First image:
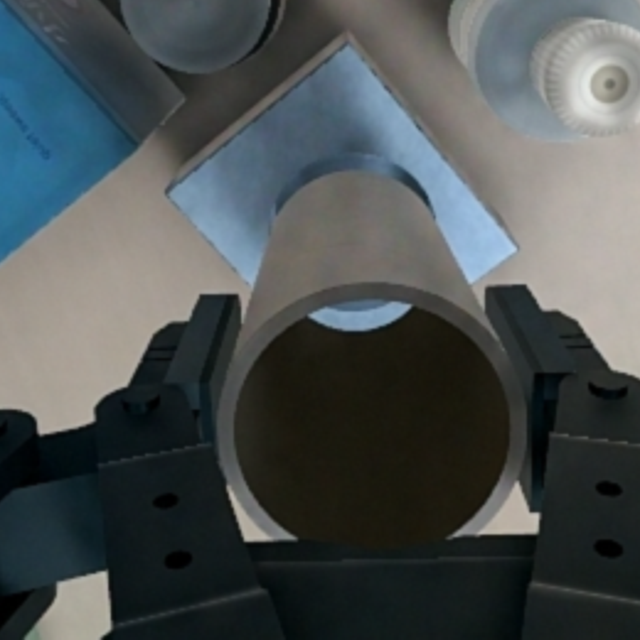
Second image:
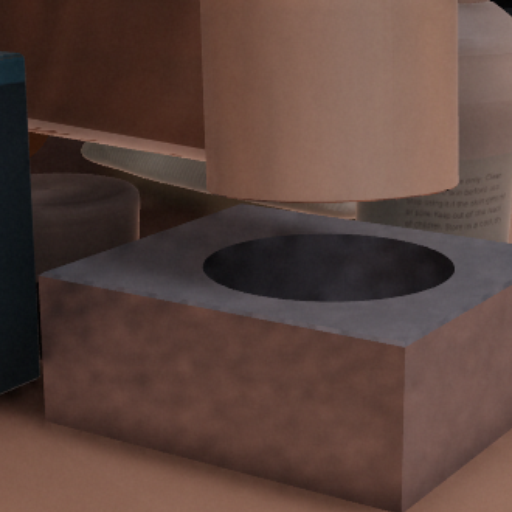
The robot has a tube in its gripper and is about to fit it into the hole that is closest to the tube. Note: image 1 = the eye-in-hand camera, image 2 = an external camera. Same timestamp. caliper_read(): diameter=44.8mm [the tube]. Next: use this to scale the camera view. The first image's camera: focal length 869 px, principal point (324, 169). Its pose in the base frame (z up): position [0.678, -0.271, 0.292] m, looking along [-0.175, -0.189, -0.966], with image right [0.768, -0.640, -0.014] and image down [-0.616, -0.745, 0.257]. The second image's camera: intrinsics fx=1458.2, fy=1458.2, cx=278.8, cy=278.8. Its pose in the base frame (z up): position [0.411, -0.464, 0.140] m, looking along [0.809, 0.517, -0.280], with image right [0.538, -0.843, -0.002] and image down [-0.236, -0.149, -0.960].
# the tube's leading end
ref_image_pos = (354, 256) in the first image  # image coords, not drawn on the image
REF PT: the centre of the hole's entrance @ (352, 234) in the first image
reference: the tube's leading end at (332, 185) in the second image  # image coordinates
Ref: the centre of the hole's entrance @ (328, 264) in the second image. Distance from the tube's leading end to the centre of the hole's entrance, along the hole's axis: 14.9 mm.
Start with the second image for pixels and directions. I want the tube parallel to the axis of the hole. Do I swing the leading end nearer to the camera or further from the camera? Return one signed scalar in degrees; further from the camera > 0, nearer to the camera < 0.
5
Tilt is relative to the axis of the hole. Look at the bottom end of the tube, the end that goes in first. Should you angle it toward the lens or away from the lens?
away
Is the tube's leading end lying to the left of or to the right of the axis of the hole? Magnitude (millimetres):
0.6 mm right
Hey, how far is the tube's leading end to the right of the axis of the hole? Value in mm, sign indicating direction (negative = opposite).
0.6
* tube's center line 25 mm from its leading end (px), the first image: (357, 284)
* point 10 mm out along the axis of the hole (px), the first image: (353, 246)
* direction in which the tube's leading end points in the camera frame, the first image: [0.01, -0.16, 0.99]
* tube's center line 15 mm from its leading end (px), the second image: (330, 101)
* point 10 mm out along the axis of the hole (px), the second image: (328, 211)
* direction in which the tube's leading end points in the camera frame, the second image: [0.03, 0.98, 0.19]
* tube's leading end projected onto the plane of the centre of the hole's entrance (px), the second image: (331, 265)
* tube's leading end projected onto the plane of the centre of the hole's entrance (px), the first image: (353, 237)
